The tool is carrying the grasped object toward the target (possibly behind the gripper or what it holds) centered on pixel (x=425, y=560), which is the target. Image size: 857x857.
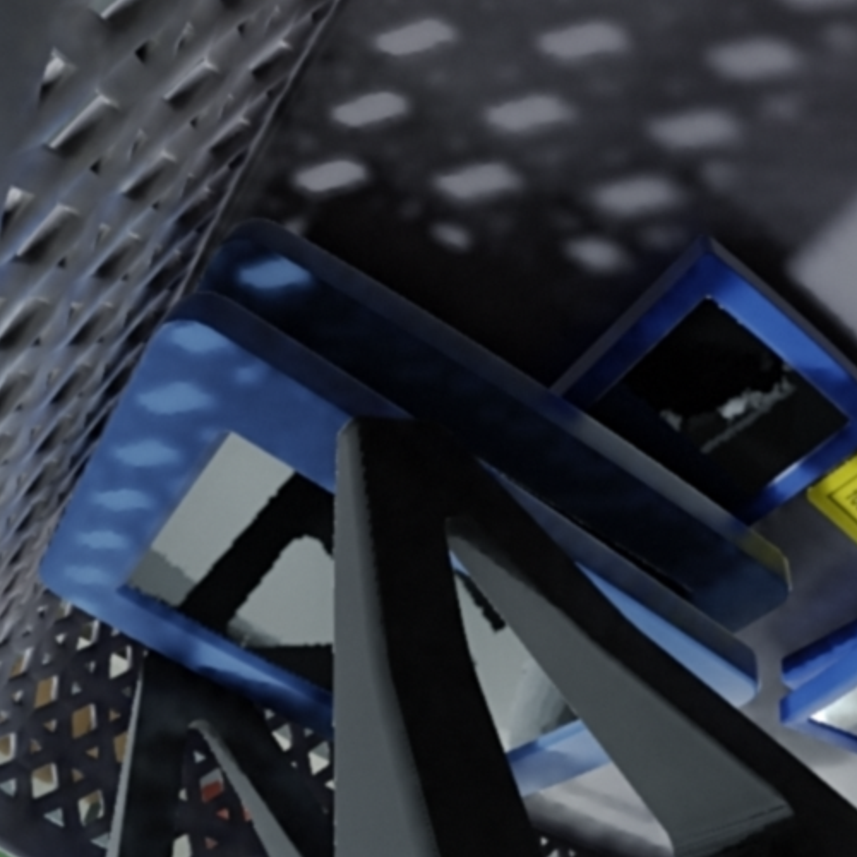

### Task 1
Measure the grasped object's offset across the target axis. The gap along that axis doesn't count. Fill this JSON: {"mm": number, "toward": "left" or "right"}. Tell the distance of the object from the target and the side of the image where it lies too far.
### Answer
{"mm": 4.0, "toward": "left"}

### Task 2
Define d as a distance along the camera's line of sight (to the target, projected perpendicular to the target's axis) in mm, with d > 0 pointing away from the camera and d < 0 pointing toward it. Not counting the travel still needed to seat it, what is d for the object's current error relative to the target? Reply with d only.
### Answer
3.8

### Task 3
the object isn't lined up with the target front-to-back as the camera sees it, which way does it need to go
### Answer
forward, toward the camera

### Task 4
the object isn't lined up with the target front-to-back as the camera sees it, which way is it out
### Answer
back, away from the camera

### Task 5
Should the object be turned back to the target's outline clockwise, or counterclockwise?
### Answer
counterclockwise

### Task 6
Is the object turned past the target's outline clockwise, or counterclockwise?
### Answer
clockwise

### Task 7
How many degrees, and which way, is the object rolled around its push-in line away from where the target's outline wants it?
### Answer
4° clockwise.
